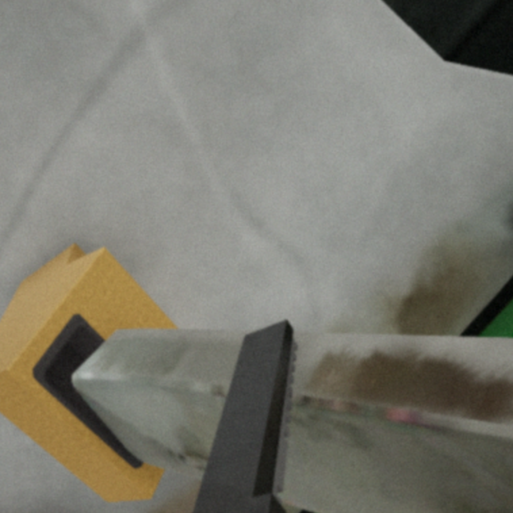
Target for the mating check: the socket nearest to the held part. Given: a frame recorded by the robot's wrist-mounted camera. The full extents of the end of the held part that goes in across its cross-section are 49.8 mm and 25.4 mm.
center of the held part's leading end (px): x=123, y=395
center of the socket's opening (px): x=107, y=392
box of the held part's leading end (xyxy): [68, 334, 172, 456]
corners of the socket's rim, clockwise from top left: x=80, y=322, x=163, y=405, x=134, y=461, x=40, y=376
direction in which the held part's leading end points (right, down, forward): [-0.69, 0.04, 0.72]
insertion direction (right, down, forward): [-0.77, 0.26, 0.59]
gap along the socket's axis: 13 mm
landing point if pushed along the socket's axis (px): x=103, y=400
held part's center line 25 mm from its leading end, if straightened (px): x=167, y=385

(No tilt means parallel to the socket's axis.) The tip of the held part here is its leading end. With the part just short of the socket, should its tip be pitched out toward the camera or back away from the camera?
Out toward the camera

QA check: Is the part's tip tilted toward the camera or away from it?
The tip is tilted 9° away from the camera.

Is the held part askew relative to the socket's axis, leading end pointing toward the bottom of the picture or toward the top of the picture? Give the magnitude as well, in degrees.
12° up

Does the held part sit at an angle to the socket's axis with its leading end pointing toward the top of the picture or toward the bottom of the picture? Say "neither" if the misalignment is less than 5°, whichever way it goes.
up

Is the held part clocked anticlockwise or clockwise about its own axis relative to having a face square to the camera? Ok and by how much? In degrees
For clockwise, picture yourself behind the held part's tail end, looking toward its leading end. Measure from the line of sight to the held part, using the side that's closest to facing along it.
35° clockwise

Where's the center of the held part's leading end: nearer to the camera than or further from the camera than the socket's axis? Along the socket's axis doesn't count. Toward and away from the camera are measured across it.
nearer

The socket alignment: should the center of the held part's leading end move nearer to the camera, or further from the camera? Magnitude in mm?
3 mm further

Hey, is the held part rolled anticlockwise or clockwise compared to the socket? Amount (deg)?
5° clockwise

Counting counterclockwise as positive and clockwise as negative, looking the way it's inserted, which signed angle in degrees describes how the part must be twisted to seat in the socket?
5°
